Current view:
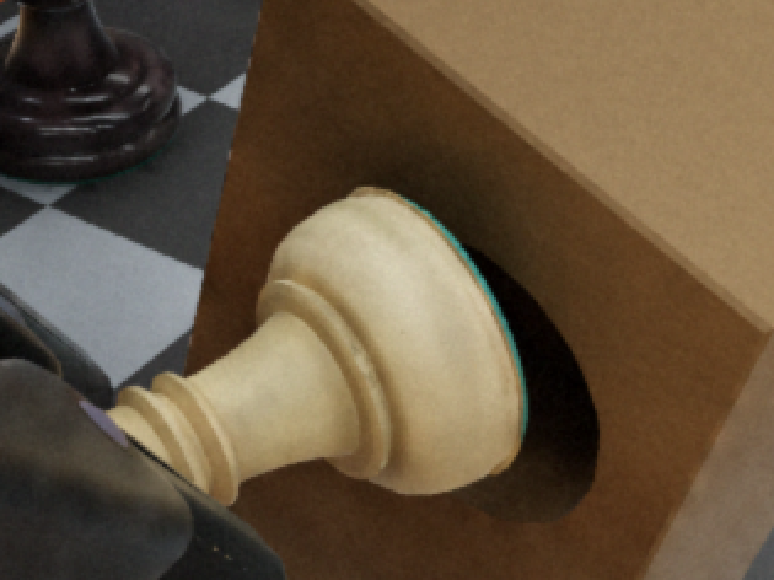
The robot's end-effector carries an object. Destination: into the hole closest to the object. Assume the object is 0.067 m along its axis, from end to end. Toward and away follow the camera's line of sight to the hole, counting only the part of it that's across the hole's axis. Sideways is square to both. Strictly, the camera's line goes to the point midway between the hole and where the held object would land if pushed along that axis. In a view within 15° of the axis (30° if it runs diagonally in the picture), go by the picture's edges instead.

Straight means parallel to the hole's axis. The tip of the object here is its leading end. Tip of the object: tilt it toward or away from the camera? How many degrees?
Away, 9°

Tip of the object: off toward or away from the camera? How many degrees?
Toward, 9°

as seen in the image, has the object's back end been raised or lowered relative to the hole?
it's been raised.

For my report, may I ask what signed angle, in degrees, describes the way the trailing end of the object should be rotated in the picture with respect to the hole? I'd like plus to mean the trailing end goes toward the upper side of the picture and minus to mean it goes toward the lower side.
-9°

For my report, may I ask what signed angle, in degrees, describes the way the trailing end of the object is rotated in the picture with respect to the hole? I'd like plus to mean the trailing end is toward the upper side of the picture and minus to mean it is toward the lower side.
+9°

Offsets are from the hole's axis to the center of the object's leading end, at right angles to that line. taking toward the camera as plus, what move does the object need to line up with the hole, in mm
-7.0 mm

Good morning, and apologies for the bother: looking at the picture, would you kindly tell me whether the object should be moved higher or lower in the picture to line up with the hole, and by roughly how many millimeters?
Lower, by 5.4 mm
